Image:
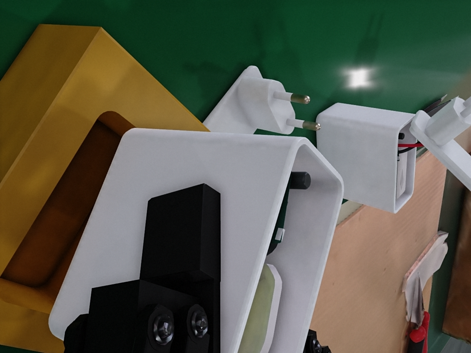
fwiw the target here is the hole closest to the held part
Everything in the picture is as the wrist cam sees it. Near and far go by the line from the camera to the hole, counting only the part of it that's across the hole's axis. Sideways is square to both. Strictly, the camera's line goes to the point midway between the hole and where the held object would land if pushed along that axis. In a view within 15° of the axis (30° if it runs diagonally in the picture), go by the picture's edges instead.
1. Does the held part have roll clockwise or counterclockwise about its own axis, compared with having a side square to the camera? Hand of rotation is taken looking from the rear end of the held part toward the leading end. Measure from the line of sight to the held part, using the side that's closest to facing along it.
Clockwise

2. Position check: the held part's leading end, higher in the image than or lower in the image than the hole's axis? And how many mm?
Lower, 0.5 mm

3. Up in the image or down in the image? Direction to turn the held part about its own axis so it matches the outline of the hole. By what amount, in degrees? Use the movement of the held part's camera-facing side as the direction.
Up, 4°

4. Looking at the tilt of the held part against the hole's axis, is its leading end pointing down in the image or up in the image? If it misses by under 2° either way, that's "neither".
Down

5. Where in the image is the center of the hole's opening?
[92, 217]

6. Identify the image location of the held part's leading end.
[125, 236]

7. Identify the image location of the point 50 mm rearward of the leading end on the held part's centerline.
[270, 276]

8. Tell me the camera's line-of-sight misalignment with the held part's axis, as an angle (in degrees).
42°

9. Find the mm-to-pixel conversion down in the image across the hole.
3.3

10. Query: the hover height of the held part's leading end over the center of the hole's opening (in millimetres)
16.8 mm

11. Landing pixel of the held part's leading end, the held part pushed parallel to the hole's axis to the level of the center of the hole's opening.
[93, 219]

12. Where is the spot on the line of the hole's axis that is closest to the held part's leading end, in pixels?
[124, 234]
